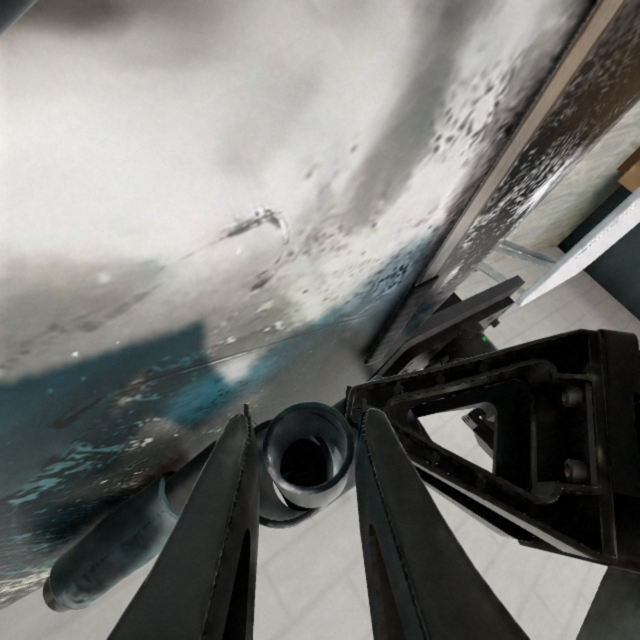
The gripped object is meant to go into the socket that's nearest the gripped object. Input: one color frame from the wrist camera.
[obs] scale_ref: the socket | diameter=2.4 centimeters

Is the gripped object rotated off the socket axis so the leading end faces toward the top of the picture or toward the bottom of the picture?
Down

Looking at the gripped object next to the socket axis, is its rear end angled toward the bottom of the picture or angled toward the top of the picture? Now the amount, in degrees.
Up, 8 degrees

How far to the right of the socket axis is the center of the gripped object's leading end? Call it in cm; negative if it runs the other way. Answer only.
0.8

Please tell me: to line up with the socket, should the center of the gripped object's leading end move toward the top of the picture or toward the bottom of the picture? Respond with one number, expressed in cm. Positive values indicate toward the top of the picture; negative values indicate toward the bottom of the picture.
0.0

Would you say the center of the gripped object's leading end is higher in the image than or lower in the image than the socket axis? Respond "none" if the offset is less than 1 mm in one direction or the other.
none
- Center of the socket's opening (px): (281, 470)
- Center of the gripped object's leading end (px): (311, 467)
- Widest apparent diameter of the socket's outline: 97 px
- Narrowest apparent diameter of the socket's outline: 89 px
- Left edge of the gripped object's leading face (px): (274, 467)
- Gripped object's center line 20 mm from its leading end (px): (308, 449)
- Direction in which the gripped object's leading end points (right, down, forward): [0.01, 0.51, 0.86]

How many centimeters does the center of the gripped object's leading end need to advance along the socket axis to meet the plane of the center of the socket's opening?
Unclear from nearly end-on: about 0 to 1 cm. A look from the side would help.
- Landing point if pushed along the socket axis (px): (312, 468)
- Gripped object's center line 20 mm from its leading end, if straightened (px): (302, 462)
